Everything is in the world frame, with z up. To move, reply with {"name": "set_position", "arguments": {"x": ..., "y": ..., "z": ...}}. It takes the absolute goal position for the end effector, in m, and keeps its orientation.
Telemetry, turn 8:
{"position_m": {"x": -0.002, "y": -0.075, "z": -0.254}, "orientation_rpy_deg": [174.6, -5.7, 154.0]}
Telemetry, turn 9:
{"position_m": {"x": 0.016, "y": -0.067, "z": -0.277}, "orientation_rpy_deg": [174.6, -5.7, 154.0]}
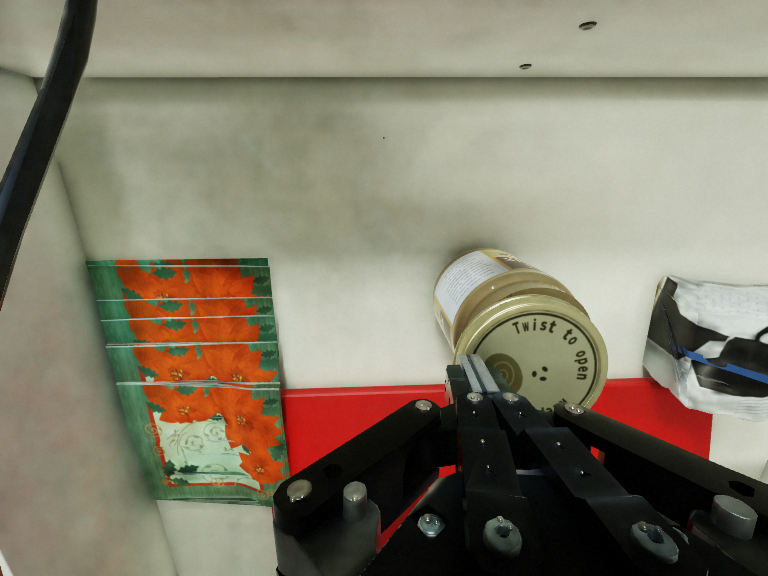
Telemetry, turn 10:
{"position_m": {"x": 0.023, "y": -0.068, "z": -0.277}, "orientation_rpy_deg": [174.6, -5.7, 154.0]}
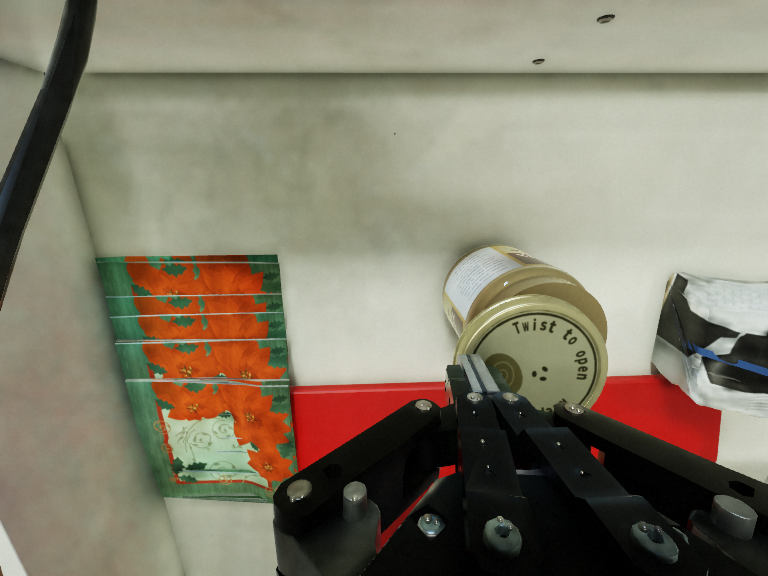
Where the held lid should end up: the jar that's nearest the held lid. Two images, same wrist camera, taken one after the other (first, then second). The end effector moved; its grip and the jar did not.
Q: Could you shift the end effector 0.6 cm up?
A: {"name": "set_position", "arguments": {"x": 0.023, "y": -0.068, "z": -0.271}}
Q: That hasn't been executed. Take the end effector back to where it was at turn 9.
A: {"name": "set_position", "arguments": {"x": 0.016, "y": -0.067, "z": -0.277}}
